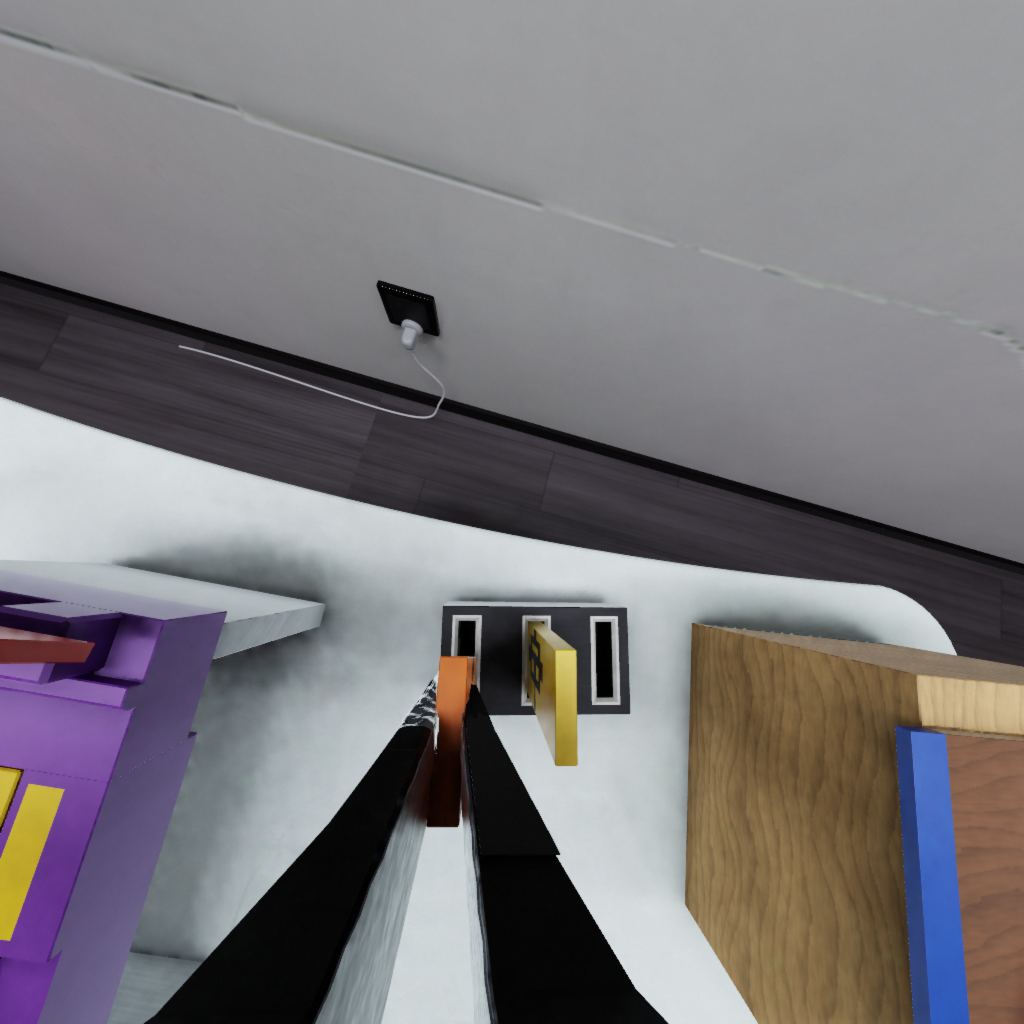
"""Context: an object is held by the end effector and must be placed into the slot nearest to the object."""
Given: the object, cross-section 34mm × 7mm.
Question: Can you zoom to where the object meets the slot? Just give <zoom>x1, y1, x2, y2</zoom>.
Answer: <zoom>240, 560, 690, 1010</zoom>
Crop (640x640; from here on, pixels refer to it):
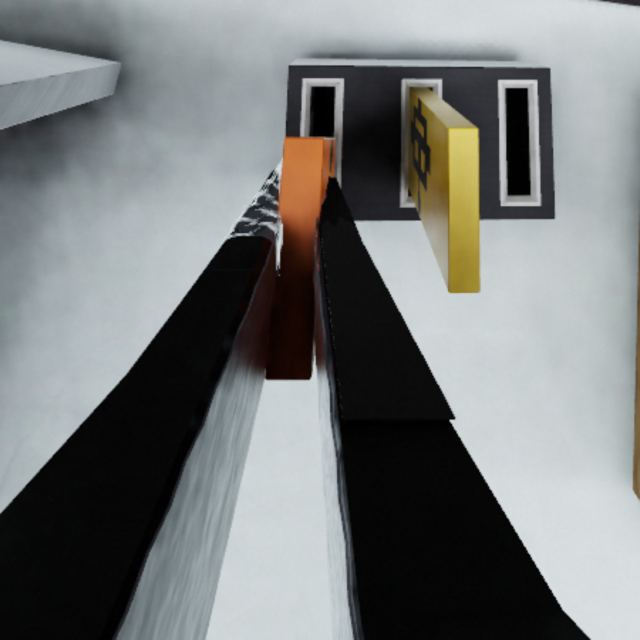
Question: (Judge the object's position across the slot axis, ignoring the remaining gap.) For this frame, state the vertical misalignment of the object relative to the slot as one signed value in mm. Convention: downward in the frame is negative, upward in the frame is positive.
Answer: -14.8 mm
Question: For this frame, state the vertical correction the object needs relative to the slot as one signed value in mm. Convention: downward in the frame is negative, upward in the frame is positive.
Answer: +14.8 mm
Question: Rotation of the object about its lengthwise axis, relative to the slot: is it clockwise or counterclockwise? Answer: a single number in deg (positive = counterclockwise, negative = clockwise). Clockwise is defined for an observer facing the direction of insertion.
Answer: -0.7
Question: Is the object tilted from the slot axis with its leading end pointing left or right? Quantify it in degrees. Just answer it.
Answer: Right, 0.5°
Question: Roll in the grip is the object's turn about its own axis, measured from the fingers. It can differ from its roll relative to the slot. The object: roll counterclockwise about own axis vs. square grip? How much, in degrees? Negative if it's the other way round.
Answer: -0.7
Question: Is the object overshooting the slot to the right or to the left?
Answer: right
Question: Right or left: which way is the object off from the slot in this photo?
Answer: It's off to the right.
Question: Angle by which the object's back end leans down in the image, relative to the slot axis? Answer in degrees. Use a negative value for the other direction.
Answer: -11.6
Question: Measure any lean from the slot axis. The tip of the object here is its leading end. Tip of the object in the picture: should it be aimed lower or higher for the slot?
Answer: higher
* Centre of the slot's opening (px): [321, 141]
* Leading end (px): [322, 194]
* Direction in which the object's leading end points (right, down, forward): [-0.07, 0.36, 0.93]
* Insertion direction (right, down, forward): [-0.08, 0.16, 0.98]
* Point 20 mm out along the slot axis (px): [318, 156]
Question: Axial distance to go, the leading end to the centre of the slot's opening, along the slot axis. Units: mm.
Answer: Unclear from nearly end-on: probably 0 to 17 mm. A look from the side would settle it.
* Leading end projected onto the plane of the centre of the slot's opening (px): [323, 188]
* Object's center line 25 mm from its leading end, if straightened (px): [318, 223]
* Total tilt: 11.6°
